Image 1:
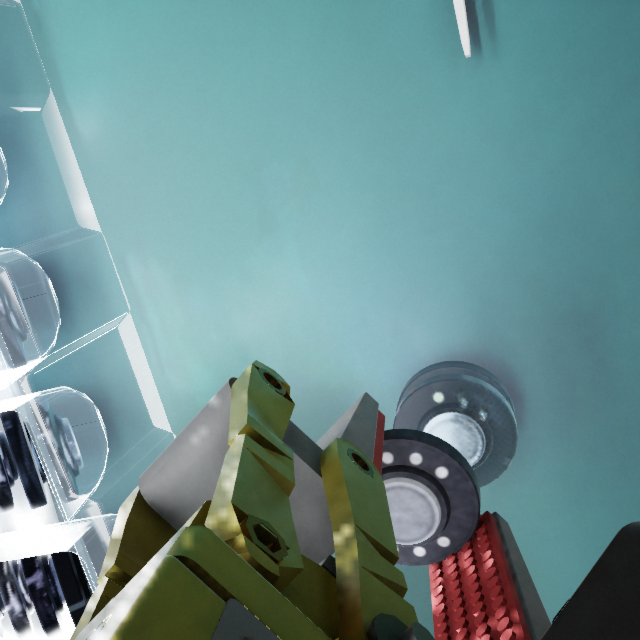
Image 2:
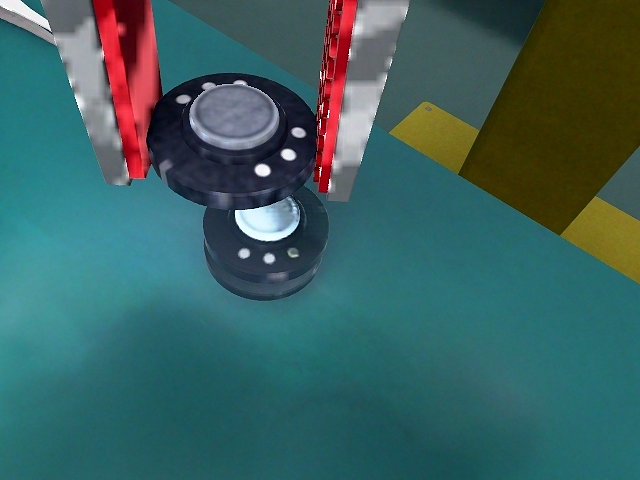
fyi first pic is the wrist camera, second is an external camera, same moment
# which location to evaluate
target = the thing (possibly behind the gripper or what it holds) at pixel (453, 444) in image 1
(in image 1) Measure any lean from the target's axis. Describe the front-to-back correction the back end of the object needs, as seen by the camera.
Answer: Leaning toward the camera
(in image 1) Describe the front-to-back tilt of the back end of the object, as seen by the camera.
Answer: Leaning away from the camera
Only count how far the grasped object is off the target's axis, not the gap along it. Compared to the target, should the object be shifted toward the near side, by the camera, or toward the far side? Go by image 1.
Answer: Toward the near side, 1.0 mm.
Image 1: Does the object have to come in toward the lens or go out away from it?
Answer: in
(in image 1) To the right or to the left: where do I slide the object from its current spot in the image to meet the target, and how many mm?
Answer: To the right, 9.9 mm
